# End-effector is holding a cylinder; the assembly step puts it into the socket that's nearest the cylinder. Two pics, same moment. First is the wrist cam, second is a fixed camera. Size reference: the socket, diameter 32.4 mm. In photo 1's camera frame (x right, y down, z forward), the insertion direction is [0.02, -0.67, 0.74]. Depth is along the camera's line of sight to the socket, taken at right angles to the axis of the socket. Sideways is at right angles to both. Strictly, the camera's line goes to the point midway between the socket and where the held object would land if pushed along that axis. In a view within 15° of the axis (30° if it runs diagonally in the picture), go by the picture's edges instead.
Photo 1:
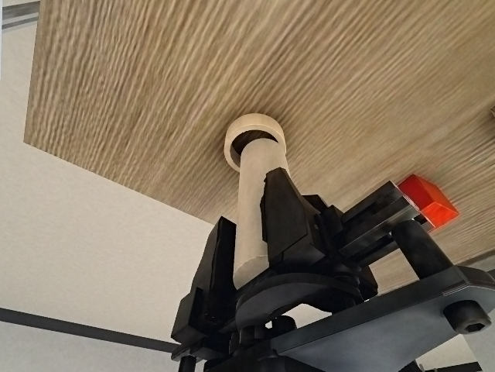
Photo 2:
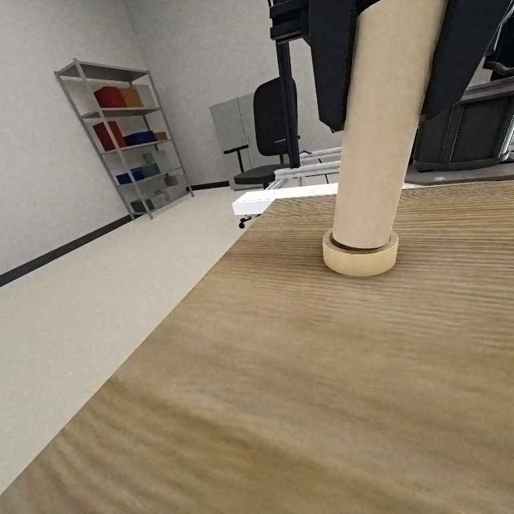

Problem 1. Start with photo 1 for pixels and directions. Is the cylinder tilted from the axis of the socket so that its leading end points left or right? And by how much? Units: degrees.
Left, 1°
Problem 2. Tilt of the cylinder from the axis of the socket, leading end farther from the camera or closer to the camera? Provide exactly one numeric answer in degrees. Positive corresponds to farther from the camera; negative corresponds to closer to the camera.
7
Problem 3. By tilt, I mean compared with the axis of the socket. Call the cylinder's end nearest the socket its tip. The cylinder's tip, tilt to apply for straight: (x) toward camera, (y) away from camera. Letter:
x
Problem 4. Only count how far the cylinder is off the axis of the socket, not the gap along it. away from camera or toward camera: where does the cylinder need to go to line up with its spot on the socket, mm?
toward camera, 3.3 mm
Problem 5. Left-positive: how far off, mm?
-5.1 mm
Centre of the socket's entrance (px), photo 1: [254, 152]
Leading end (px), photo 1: [262, 158]
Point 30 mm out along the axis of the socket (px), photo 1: [255, 182]
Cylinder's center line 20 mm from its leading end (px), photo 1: [264, 175]
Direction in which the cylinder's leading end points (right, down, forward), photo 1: [0.01, -0.57, 0.82]
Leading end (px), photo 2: [359, 236]
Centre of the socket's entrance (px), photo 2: [358, 236]
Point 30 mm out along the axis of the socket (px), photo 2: [360, 186]
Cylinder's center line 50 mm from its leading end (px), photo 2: [377, 136]
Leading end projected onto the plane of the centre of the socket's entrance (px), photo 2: [359, 241]
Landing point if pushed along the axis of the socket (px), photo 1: [262, 156]
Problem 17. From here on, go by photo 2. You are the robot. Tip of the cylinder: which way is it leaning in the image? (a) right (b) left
b
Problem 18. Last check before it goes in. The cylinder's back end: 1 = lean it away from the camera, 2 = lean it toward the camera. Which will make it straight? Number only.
2
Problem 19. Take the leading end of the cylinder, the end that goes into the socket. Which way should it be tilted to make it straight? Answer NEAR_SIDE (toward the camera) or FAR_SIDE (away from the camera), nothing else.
FAR_SIDE
